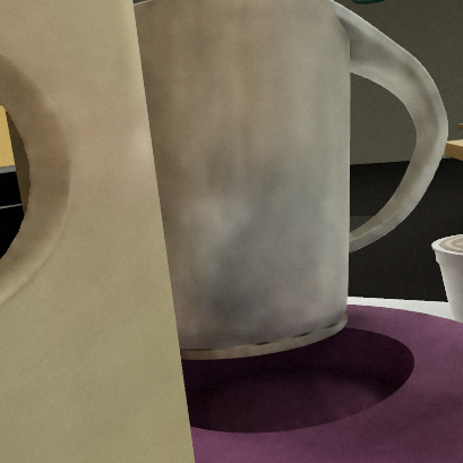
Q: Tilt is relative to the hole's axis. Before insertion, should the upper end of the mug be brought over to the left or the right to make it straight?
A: left
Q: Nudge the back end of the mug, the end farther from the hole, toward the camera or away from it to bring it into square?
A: Toward the camera
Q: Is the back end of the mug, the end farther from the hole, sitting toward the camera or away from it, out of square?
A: Away from it
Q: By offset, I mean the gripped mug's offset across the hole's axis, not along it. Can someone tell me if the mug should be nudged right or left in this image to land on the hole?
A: It should be nudged right.
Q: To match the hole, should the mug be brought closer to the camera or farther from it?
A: Closer
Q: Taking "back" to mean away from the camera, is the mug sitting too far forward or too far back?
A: too far back
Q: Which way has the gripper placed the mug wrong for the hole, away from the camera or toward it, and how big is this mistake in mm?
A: Away from the camera, 27.0 mm.
